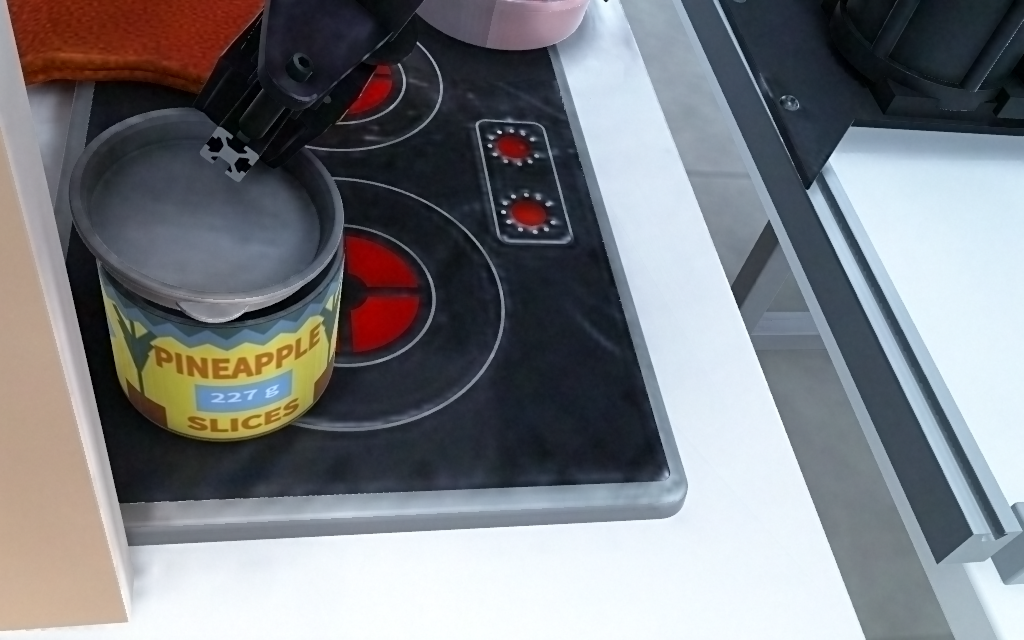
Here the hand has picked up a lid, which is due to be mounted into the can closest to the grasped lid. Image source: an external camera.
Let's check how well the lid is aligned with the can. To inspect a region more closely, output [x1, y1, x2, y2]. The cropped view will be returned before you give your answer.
[0, 80, 470, 550]
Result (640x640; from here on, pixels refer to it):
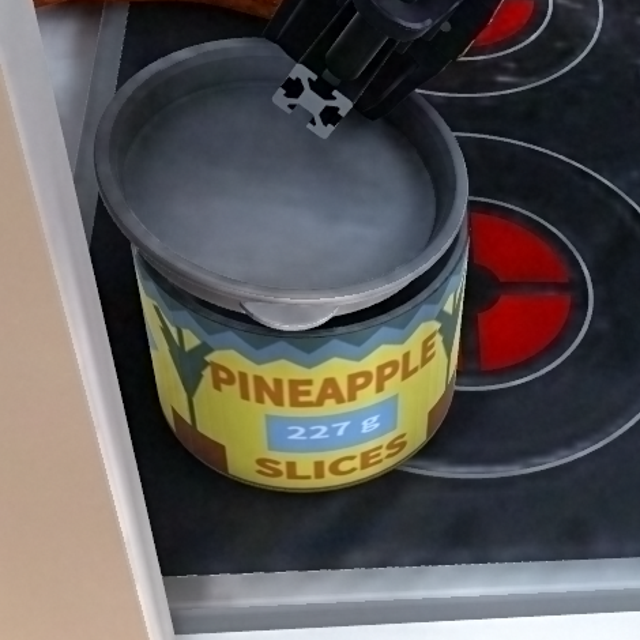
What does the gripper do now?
Swing the lid's back end 6.8° left, pivoting on its lower end. Move the lid 3.5 mm right and 3.2 mm away from the camera. Then push it straight in.
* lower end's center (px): (285, 195)
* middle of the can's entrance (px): (305, 209)
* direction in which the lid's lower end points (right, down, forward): [-0.32, 0.60, 0.73]
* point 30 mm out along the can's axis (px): (300, 91)
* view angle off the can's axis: 43.6°
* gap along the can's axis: 7.2 mm
